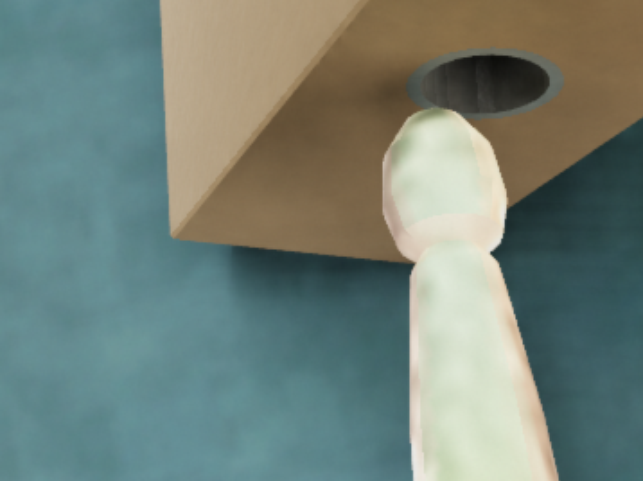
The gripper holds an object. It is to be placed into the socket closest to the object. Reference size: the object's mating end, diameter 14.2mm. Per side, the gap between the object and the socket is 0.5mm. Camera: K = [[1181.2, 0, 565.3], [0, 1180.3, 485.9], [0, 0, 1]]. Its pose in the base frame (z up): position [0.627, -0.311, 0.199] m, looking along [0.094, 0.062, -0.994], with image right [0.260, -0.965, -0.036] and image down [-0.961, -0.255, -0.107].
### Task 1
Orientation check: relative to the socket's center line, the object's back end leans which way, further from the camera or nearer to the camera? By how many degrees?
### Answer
Nearer, 10°
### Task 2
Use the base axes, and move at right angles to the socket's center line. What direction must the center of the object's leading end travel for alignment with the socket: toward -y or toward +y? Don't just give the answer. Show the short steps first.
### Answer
Move to the right ≈ 6.4 mm, along [0.33, -0.94, -0.09]
Move further from the camera ≈ 3.2 mm, along [-0.03, 0.09, -1.00]
y: 6.4 × -0.94 + 3.2 × 0.09 = -5.7 mm
Answer: -y
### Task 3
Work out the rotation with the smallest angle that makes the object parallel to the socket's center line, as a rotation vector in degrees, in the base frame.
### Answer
[3, -9, -5]
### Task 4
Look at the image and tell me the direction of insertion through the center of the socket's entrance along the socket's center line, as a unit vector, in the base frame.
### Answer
[0.94, 0.34, 0.00]
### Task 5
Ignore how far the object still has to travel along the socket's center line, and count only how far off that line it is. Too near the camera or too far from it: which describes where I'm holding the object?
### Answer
Too near the camera.
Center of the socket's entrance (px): (485, 85)
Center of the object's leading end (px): (431, 113)
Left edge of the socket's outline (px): (420, 88)
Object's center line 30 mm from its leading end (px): (467, 356)
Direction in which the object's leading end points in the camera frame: [-0.16, -0.95, 0.27]
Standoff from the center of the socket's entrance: 4.5 mm
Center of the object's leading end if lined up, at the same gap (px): (488, 122)
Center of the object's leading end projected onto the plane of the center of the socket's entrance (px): (429, 75)
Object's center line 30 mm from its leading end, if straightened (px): (449, 372)
